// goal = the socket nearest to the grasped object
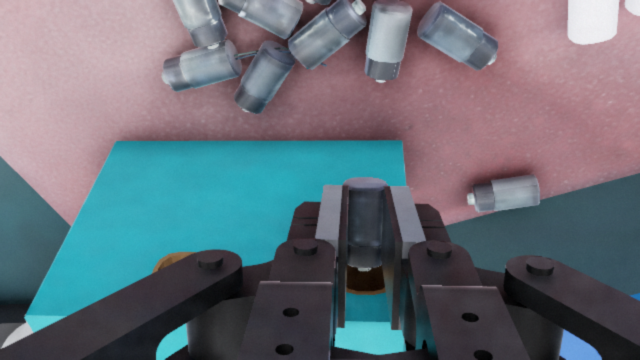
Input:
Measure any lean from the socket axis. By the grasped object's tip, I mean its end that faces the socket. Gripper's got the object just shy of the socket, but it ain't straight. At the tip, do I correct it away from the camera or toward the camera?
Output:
Away
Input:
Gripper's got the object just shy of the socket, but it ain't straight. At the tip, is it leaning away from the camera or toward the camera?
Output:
Toward
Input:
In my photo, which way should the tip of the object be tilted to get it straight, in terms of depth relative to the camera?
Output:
Away from the camera
